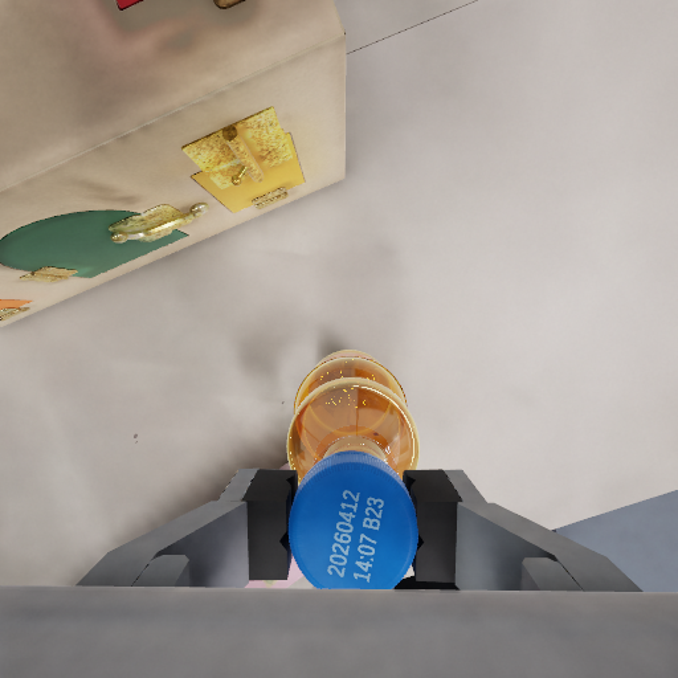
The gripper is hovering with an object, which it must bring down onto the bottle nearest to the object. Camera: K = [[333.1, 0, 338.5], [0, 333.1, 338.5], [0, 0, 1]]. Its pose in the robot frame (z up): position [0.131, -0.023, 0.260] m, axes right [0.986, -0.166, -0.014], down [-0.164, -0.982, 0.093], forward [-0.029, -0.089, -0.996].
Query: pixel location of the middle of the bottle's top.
(355, 484)
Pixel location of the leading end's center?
(351, 508)
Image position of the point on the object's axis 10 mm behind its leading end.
(352, 525)
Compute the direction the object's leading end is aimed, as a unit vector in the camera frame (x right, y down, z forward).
[0.03, 0.13, 0.99]
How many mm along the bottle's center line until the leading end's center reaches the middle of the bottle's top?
32.0 mm
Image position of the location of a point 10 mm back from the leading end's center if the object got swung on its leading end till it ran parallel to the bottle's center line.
(353, 535)
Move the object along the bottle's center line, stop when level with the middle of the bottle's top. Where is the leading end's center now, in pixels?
(349, 452)
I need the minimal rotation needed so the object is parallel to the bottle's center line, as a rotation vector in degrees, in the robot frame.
[13, -1, 0]
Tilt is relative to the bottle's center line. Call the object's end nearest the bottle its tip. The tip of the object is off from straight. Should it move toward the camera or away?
toward
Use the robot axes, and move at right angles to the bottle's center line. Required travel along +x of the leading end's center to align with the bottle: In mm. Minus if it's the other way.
+0.1
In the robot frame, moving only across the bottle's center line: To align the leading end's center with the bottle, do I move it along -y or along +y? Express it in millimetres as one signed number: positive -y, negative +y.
+11.5
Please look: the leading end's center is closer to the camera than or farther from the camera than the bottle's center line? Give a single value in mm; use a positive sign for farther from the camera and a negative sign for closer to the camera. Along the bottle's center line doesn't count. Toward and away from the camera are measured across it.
-11.4
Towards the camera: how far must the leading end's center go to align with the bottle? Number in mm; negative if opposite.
-11.4
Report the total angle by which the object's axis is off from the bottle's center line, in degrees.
13
